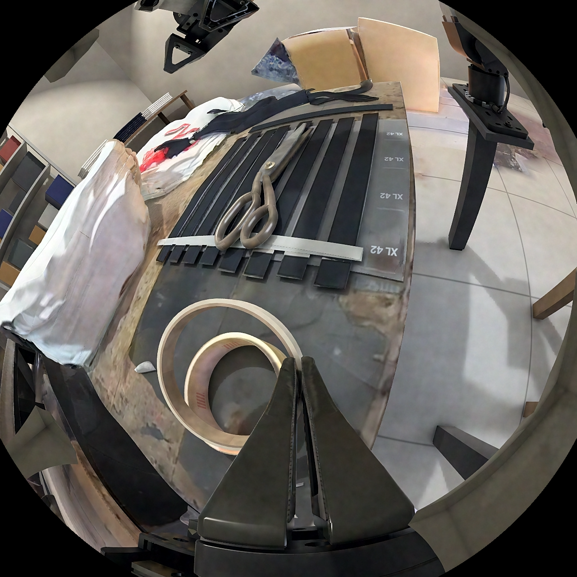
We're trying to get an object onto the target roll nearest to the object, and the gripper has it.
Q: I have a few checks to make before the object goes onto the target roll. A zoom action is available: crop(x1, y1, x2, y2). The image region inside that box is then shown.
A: crop(140, 260, 410, 530)
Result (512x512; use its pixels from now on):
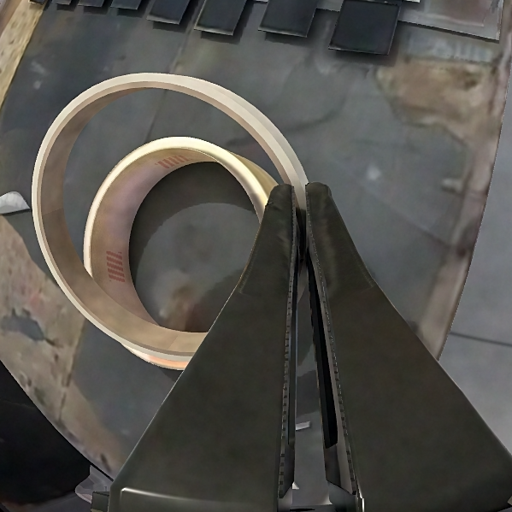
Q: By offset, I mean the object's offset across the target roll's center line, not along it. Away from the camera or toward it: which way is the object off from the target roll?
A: toward
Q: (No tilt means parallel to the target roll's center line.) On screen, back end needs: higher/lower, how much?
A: Higher, 21°
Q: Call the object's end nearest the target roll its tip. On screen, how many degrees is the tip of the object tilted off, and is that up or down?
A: 21°, up
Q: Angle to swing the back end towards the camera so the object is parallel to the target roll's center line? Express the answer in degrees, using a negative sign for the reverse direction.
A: -14
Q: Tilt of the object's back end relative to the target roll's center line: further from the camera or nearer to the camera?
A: nearer
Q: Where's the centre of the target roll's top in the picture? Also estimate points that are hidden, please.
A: (163, 252)
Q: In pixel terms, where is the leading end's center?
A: (169, 219)
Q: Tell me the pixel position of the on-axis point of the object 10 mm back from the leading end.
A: (155, 229)
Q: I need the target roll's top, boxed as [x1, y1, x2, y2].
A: [82, 136, 277, 368]
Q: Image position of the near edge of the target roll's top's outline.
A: (278, 261)
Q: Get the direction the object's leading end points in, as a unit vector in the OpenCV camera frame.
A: [0.14, 0.08, 0.99]
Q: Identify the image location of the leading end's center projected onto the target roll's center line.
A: (116, 249)
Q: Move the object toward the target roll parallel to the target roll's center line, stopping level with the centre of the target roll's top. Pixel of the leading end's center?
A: (213, 225)
